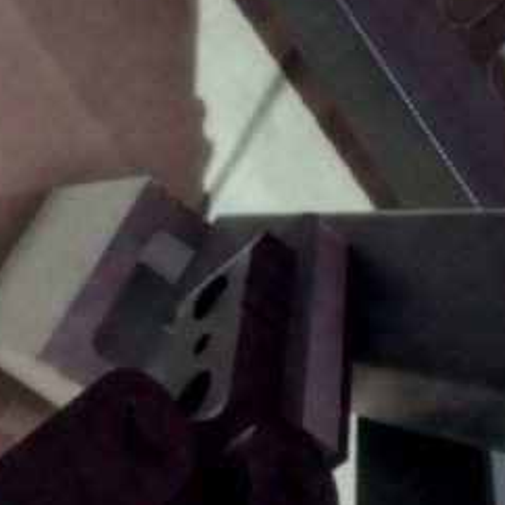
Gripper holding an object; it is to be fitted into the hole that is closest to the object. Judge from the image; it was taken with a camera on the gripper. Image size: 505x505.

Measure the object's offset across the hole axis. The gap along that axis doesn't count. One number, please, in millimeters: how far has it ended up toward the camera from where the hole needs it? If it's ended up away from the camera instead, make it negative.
-9.1 mm

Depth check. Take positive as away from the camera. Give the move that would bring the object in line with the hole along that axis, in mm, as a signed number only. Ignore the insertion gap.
-9.1

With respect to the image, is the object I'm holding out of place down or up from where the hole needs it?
up

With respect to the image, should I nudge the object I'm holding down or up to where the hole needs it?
down
